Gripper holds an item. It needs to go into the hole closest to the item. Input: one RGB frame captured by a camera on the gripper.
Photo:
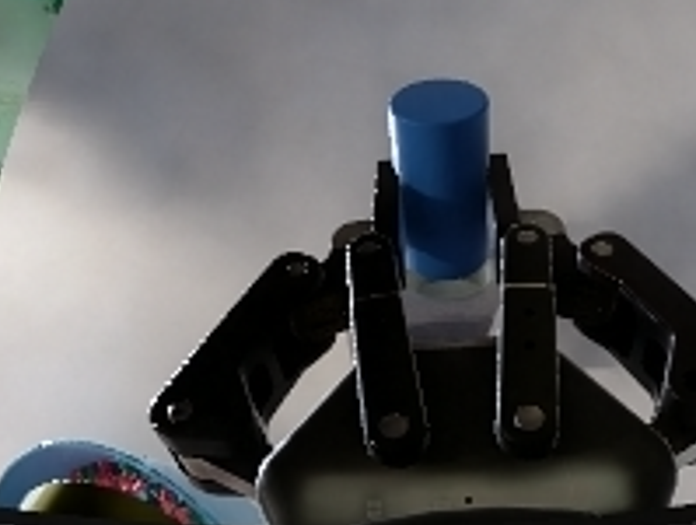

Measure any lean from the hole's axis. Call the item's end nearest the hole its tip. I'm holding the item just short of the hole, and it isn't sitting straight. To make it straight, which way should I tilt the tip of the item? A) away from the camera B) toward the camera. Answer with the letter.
B
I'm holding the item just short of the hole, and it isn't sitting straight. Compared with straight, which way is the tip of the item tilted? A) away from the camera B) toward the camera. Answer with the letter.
A
